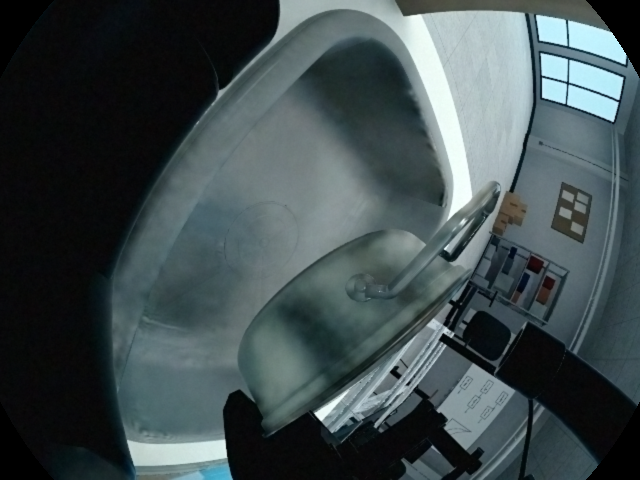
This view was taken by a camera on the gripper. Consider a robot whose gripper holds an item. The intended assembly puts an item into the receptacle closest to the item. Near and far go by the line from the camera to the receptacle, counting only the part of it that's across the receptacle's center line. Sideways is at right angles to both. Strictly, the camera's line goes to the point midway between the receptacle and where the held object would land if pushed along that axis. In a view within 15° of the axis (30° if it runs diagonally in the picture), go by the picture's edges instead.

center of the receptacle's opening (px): (326, 305)
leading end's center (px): (329, 306)
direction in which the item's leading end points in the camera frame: [-0.57, -0.63, 0.53]
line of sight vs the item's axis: 71°
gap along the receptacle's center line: 11.4 mm
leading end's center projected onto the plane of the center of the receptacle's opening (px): (313, 292)
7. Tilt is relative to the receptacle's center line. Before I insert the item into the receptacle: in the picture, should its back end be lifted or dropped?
Lifted
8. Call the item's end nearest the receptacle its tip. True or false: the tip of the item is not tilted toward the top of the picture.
False
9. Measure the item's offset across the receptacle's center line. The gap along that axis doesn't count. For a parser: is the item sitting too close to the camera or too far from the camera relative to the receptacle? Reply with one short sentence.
It is too close to the camera.
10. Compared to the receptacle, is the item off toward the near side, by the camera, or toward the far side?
Toward the near side, 15.0 mm.
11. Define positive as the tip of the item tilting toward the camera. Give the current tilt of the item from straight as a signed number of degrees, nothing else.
13
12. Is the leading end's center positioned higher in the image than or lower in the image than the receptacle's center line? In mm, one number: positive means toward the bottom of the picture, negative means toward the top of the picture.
-0.2
